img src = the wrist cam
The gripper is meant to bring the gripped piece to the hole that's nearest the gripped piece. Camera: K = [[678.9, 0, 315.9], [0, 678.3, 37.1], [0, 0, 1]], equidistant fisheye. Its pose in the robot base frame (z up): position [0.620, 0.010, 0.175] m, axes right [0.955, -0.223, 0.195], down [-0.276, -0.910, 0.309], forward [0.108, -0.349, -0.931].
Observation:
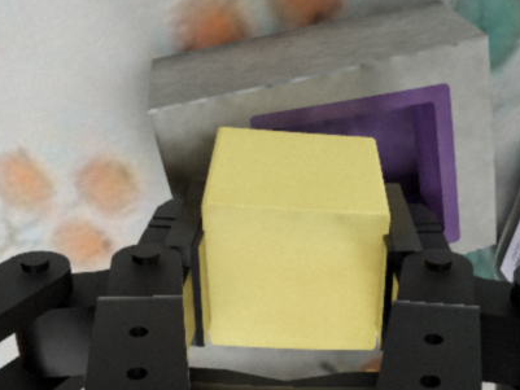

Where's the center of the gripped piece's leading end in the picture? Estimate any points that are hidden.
(296,199)
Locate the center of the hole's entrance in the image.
(364,186)
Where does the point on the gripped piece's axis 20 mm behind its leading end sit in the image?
(294,246)
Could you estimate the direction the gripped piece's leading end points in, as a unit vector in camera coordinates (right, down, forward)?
[-0.01, -0.29, 0.96]
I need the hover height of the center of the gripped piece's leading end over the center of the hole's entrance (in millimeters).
4
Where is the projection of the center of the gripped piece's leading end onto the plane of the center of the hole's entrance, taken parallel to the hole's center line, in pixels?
(293,190)
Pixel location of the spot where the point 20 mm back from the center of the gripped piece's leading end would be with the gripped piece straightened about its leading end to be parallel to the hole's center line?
(312,247)
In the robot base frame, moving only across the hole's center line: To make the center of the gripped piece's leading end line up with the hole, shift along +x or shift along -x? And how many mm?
17 mm +x
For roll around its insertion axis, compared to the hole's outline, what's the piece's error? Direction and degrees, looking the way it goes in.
Clockwise 10°
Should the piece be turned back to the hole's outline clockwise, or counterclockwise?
counterclockwise
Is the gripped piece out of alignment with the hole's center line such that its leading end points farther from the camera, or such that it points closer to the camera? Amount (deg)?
5° farther
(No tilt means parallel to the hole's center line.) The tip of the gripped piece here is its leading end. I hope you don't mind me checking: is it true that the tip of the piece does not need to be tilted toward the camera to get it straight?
No
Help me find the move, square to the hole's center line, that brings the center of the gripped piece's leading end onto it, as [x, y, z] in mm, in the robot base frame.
[17.3, -4.9, 0.0]
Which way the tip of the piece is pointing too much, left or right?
It points too much to the right.
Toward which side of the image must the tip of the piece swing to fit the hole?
Left
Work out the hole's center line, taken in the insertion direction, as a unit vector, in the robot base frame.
[0.00, 0.00, -1.00]
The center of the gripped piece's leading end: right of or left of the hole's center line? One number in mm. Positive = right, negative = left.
-17
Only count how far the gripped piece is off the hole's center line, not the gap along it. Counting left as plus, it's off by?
17 mm
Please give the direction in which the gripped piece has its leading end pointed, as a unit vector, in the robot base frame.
[0.18, -0.07, -0.98]
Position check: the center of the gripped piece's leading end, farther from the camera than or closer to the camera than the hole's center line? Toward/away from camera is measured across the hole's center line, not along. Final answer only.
closer
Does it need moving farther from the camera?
Yes.
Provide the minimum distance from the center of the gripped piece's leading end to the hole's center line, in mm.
18
